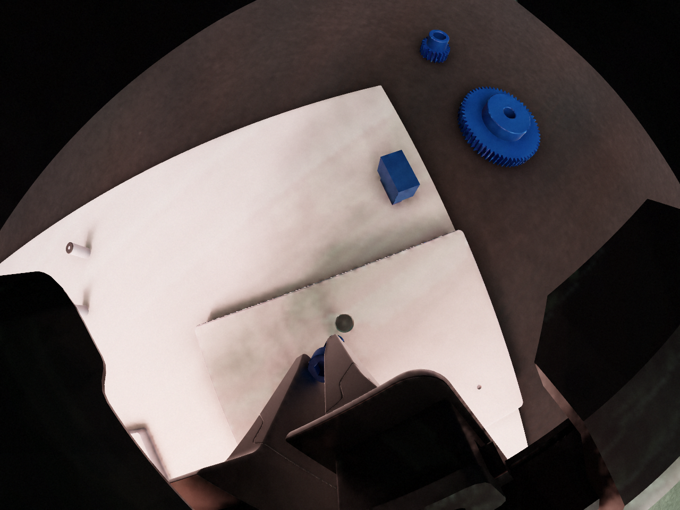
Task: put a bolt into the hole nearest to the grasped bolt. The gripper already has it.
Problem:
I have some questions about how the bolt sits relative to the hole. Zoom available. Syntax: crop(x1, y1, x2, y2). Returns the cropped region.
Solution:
crop(290, 290, 390, 390)
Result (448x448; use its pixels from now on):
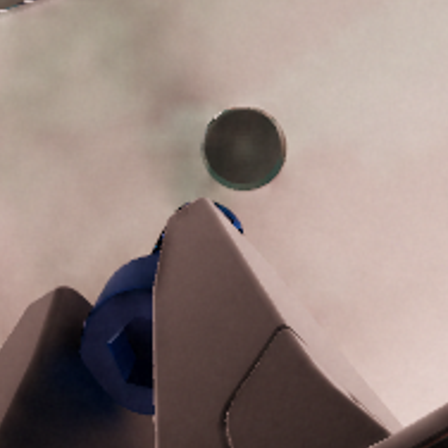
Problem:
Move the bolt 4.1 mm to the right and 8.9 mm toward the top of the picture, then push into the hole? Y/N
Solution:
No. Swing the bolt's tail end 8.4° to the right and 16.7° toward the top of the picture, pivoting on its leading end. Then make that move, and slide it straight in.
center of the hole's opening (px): [244, 148]
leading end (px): [205, 234]
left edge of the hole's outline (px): [201, 148]
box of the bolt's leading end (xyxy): [166, 198, 243, 270]
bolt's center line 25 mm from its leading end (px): [159, 337]
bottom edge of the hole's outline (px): [244, 190]
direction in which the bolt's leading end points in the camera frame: [0.15, -0.10, 0.98]
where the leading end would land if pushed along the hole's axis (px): [205, 230]
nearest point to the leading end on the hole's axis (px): [244, 149]
